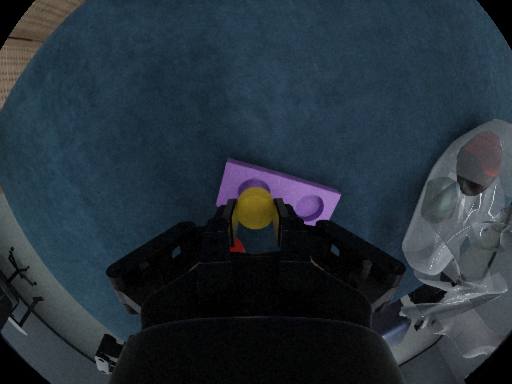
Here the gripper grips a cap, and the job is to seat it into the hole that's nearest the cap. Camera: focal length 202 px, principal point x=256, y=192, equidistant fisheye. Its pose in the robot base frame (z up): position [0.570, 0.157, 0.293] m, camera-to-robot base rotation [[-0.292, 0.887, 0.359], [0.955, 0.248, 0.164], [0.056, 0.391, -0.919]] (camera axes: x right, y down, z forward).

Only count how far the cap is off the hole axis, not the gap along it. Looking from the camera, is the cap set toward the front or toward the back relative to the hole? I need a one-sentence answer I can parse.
It is set toward the front.
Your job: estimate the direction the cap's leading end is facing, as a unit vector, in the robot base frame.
[0.00, 0.07, -1.00]
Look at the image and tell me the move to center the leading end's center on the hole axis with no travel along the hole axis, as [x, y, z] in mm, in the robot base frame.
[4.5, 1.2, 0.0]
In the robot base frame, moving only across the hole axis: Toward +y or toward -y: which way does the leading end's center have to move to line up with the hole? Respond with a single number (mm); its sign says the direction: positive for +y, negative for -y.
1.2
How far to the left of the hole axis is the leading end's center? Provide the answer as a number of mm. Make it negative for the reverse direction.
-0.7
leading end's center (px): x=255, y=203
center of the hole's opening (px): x=253, y=194
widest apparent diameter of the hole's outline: 33 px
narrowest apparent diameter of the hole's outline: 30 px
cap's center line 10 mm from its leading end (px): x=255, y=208
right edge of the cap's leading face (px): x=273, y=201
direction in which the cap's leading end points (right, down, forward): [0.01, -0.37, 0.93]
